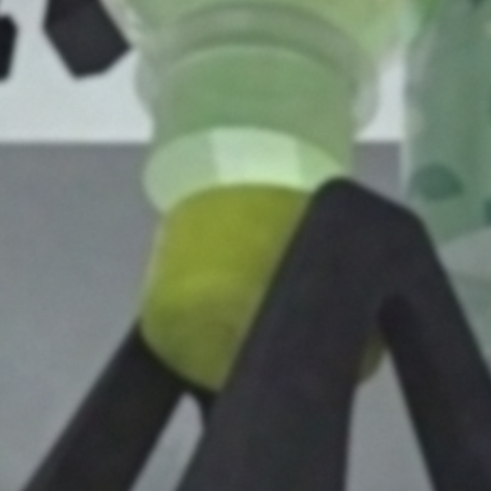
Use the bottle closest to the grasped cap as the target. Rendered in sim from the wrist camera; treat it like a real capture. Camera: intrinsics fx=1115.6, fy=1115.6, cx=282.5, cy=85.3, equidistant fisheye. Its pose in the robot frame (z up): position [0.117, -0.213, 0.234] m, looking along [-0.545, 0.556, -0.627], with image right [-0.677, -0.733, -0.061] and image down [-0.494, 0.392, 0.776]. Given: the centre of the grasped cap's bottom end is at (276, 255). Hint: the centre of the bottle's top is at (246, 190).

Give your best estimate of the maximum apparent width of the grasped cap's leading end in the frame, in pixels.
241 px

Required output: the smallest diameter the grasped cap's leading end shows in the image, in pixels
130 px

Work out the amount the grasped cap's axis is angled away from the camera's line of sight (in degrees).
57°

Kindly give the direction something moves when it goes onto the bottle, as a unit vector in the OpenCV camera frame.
[0.06, -0.78, 0.63]

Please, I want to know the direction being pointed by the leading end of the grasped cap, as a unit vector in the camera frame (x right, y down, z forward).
[0.14, -0.74, 0.66]

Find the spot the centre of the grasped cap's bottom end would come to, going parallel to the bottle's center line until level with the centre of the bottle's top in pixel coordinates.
(279, 216)

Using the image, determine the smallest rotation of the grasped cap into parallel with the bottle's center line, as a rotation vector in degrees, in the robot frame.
[1, -5, 0]

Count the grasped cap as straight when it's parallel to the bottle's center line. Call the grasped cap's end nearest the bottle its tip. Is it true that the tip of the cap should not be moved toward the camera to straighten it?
No

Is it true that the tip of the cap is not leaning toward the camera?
Yes

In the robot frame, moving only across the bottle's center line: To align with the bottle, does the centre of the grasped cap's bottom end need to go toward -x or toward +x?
+x

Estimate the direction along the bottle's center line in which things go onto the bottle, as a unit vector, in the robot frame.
[0.00, 0.00, -1.00]

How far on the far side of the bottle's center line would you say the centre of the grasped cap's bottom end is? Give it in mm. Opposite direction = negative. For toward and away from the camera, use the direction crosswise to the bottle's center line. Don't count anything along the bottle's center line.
5.5

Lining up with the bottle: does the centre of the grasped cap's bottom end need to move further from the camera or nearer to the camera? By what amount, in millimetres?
nearer, 5.5 mm

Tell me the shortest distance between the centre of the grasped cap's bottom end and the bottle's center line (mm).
7.0 mm
